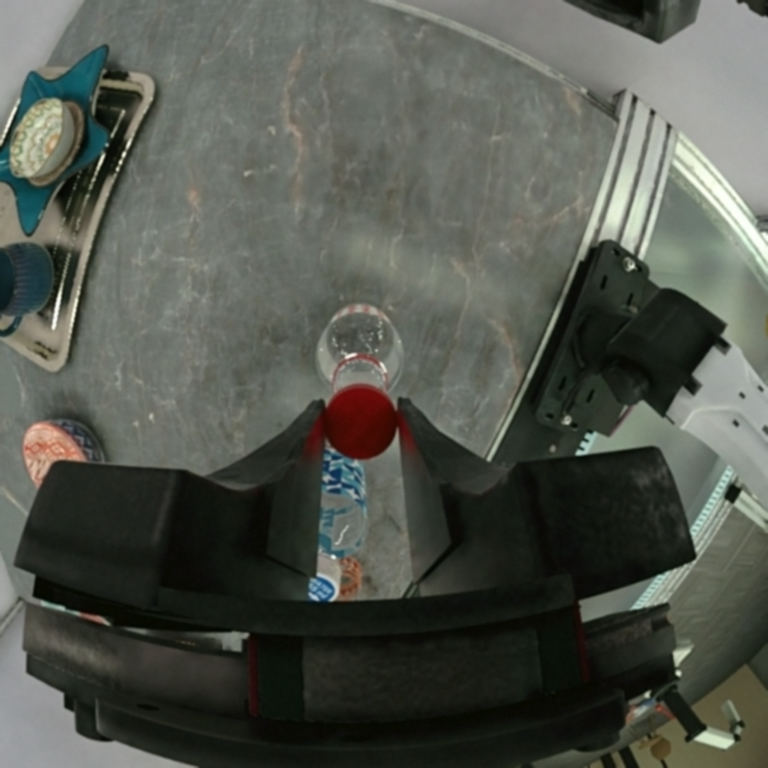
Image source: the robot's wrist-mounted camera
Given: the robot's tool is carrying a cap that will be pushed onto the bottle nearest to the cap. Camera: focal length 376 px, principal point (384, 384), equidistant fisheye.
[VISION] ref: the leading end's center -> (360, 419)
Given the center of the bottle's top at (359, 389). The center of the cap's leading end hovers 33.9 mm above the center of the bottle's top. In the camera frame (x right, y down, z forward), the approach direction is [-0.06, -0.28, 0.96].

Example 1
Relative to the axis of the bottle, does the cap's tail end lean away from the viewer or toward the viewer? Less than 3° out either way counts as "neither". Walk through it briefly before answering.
Leading end at (360, 419)
10 mm back along its center line: (360, 424)
If it were straight, that would be at (360, 429)
The difference has a component of 4.1 px toward the viewer
At about 2.48 px/mm, that's 4.1 / 2.48 = 1.7 mm
Its tail end leans asin(1.7 / 10) = 10° that way, so its leading end points away from the viewer
=> Toward
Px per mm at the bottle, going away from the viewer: 2.0
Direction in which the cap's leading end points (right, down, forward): [-0.06, -0.12, 0.99]
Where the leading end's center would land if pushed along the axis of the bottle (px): (360, 393)
